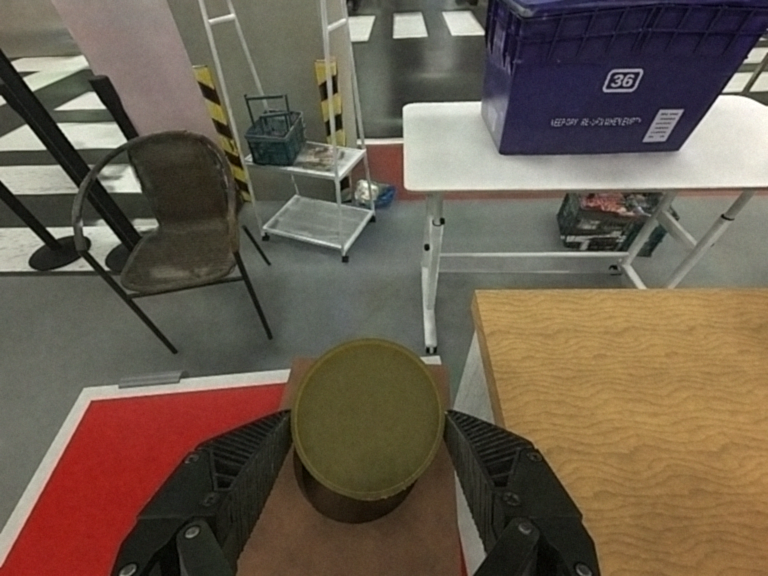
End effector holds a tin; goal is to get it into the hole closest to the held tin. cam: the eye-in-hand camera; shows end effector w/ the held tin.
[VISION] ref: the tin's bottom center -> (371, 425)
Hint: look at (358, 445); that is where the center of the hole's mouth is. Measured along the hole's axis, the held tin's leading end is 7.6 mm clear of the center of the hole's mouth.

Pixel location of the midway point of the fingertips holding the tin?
(370, 403)
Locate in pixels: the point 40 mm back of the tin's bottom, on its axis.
(368, 407)
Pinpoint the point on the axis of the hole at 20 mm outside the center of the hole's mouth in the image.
(354, 433)
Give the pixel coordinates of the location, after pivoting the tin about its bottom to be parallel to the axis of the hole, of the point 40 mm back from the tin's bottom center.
(366, 394)
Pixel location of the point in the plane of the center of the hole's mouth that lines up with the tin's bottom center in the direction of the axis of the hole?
(371, 430)
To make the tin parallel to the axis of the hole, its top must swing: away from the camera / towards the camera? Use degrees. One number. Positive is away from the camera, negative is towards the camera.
10
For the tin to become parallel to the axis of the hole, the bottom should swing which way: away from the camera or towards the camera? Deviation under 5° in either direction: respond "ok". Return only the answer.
Towards
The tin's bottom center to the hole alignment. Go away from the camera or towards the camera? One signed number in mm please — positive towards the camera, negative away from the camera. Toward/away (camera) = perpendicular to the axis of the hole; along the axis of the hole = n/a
7
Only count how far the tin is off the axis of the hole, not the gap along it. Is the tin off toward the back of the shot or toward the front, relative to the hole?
Toward the back
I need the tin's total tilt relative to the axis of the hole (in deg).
10°
